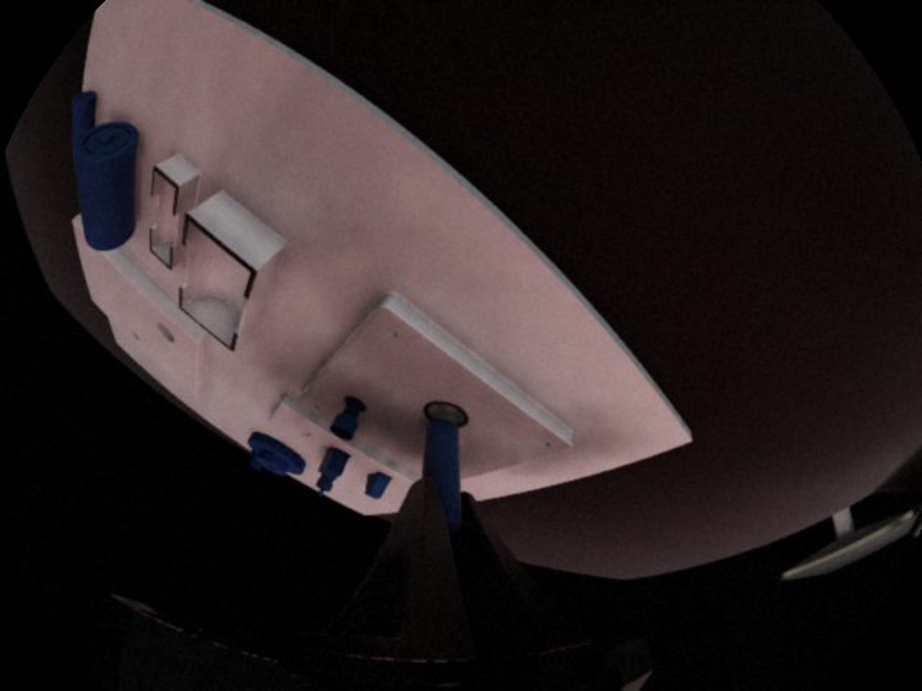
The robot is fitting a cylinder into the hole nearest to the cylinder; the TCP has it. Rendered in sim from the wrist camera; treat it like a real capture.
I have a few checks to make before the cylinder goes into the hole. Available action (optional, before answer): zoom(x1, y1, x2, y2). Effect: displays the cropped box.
zoom(350, 340, 520, 510)
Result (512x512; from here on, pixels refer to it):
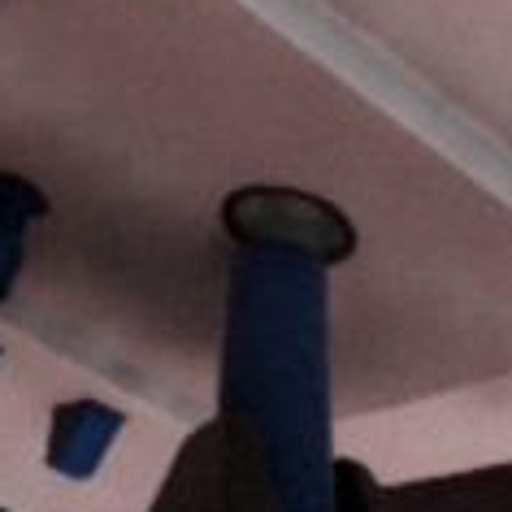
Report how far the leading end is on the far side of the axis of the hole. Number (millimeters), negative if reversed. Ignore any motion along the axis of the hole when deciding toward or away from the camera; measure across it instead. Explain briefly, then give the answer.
Leading end at (276, 269), hole at (288, 227)
Gap along the axis ≈ 5.4 mm
Pushed straight in, it lands at (284, 241)
Its miss has a component of 14.6 px away from the camera
Scale that way ≈ 3.32 px/mm
Offset = 14.6 / 3.32 = 4.4 mm
Final answer: 4.4
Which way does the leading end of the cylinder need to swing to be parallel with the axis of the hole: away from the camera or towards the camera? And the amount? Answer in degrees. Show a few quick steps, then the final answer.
If it were straight, the cylinder would be seen about 61° from end-on
It's seen about 52° from end-on
Its tail end leans 61 - 52 = 9° towards the camera, so its leading end points away from the camera
Final answer: towards, 9°
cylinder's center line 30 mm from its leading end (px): (273, 439)
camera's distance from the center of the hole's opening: 16.0 cm
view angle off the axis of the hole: 58°
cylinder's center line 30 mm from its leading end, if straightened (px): (224, 444)
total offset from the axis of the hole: 4.4 mm
